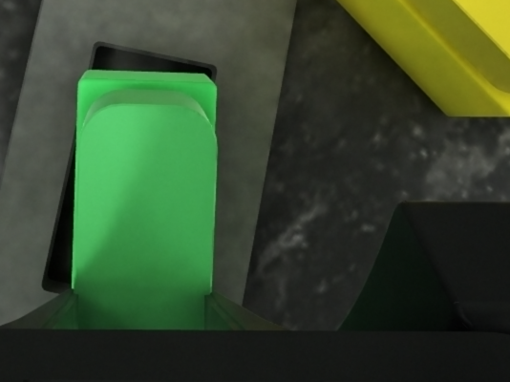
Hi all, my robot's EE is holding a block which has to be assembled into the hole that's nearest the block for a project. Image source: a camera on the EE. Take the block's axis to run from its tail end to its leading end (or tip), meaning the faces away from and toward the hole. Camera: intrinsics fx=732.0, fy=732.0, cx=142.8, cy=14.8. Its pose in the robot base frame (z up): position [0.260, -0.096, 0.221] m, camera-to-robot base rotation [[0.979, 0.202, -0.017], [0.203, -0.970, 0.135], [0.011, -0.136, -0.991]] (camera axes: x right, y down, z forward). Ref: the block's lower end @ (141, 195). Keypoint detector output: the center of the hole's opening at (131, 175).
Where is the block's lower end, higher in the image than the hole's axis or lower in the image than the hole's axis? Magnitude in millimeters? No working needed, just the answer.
lower, 4.5 mm
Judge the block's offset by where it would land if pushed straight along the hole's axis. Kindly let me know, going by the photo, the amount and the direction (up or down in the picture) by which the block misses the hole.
Down, 4.5 mm
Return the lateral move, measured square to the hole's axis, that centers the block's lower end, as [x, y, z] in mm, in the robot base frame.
[-3.6, 3.8, 0.0]
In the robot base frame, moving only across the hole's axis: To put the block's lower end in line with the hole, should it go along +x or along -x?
-x
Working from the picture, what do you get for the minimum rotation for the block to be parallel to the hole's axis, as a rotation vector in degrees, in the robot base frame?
[-10, -2, 0]
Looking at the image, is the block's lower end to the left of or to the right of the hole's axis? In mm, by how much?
right, 2.7 mm
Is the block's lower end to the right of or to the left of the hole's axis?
right
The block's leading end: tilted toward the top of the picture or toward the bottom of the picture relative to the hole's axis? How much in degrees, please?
up, 11°
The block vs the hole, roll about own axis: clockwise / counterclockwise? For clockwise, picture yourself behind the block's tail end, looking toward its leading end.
counterclockwise
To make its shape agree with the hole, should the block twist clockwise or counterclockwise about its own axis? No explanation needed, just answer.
clockwise
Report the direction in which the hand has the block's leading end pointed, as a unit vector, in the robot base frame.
[-0.04, 0.18, -0.98]
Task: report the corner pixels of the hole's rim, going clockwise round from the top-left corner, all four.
(94, 40), (218, 65), (169, 317), (40, 289)
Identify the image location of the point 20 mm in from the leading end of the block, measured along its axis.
(142, 221)
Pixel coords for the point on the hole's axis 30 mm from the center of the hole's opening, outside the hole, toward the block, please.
(130, 186)
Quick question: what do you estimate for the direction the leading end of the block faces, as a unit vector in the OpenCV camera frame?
[-0.02, -0.05, 1.00]
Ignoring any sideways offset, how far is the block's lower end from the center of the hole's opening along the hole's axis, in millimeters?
Can't tell exactly when looking along the axis: probably 1 to 21 mm. A side view would settle it.
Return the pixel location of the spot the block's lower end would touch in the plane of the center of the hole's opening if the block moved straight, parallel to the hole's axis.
(141, 192)
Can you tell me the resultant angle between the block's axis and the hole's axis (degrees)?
11°
